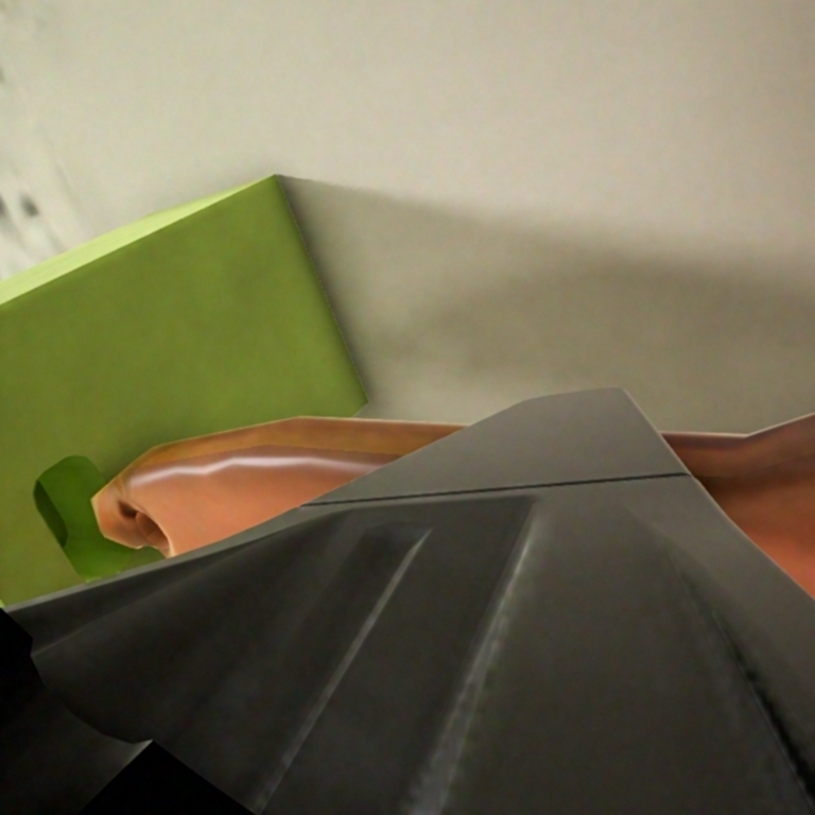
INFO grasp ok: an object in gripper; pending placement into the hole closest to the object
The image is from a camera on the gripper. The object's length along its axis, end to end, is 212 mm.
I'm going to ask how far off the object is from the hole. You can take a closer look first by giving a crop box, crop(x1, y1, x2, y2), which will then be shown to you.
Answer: crop(0, 310, 390, 700)
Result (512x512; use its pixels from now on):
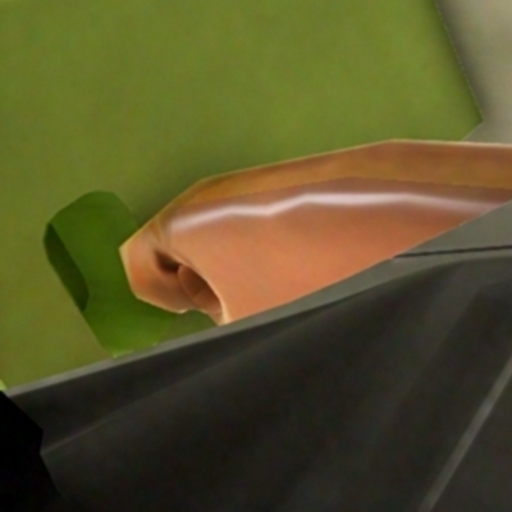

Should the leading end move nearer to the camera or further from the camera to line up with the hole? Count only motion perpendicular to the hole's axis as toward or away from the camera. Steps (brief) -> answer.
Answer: Leading end at (135, 252), hole at (114, 275)
Gap along the axis ≈ 0.4 mm
Pushed straight in, it lands at (134, 252)
Its miss has a component of 16.7 px further from the camera
Scale that way ≈ 6.8 px/mm
Offset = 16.7 / 6.8 = 2.5 mm
Final answer: Nearer

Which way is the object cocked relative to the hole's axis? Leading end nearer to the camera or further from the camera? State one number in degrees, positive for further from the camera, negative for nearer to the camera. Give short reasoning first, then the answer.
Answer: If it were straight, the object would be seen about 31° from end-on
It's seen about 32° from end-on
Its rear end leans 32 - 31 = 1° further from the camera, so its leading end points nearer to the camera
Final answer: -1
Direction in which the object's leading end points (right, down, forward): [-0.79, 0.03, 0.61]
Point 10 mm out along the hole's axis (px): (155, 279)
